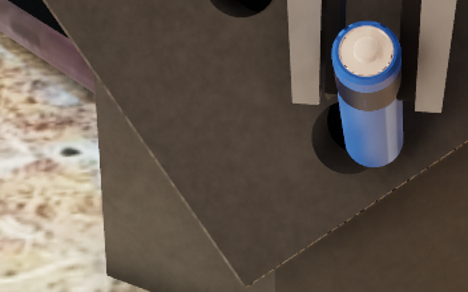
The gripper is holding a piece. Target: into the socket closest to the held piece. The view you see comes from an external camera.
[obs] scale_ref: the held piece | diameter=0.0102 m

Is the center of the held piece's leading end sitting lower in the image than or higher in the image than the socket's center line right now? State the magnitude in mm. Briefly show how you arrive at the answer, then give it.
Leading end at (374, 141), socket at (348, 137)
Gap along the axis ≈ 2.3 mm
Pushed straight in, it lands at (375, 139)
Its miss has a component of 1.6 px toward the bottom of the picture
Scale that way ≈ 5.59 px/mm
Offset = 1.6 / 5.59 = 0.3 mm
So: lower, 0.3 mm
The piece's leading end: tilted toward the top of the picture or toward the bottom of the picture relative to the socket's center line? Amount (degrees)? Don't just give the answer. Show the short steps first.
Leading end at (374, 141)
30 mm back along its center line: (368, 79)
If it were straight, that would be at (359, 166)
The difference has a component of 84.6 px toward the top of the picture
At about 6.45 px/mm, that's 84.6 / 6.45 = 13.1 mm
Its back end leans asin(13.1 / 30) = 26° that way, so its leading end points toward the bottom of the picture
So: down, 26°
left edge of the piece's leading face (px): (345, 140)
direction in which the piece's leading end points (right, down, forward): [0.00, 0.31, 0.95]
